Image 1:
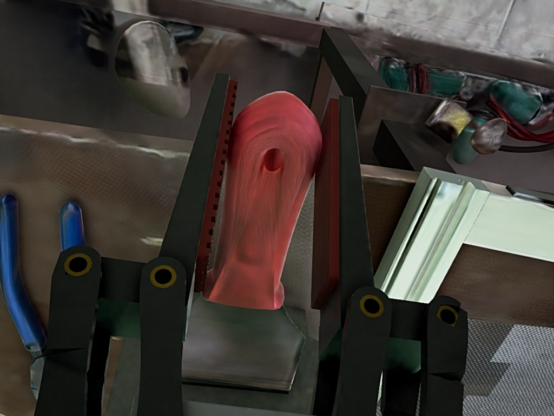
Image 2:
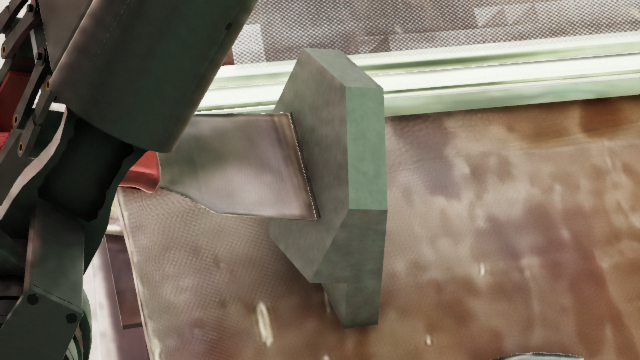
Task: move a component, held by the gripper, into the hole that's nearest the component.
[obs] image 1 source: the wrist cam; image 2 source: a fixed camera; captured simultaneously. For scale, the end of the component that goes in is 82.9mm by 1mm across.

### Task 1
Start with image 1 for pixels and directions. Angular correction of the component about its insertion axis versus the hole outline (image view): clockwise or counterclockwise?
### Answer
counterclockwise

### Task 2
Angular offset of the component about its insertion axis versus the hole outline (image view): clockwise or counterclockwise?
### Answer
clockwise

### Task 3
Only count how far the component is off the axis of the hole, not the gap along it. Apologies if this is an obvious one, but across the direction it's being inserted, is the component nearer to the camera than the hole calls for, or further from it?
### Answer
further

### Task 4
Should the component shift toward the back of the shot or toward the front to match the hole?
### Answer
Toward the front

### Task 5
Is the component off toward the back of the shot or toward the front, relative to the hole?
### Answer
Toward the back
